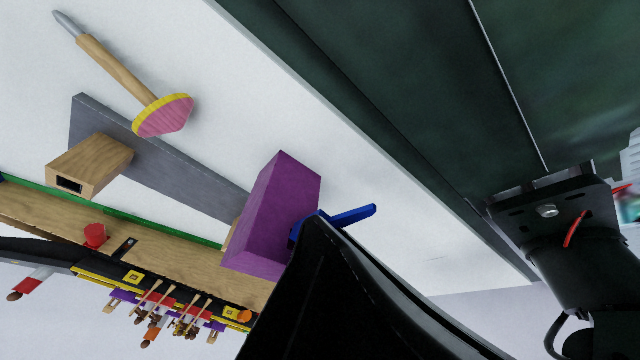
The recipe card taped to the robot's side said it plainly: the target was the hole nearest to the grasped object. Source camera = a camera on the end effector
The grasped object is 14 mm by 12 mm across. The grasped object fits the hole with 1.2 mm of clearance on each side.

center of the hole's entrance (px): (298, 242)
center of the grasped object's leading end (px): (299, 235)
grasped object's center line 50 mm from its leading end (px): (357, 208)
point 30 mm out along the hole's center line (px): (328, 227)
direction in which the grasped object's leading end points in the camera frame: [-0.65, 0.46, 0.61]
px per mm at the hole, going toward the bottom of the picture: 1.5
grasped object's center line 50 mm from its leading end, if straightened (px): (356, 206)
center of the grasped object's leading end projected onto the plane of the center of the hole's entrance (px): (296, 237)
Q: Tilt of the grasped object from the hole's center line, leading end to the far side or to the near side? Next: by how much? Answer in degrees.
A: far side, 0.5°
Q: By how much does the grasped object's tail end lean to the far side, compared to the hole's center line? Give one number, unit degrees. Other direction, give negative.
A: -0.5
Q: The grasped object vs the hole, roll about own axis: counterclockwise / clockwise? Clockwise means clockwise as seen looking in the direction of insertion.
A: clockwise
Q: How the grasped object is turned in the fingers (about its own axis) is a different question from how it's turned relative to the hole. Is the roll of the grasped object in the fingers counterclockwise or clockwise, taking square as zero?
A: clockwise
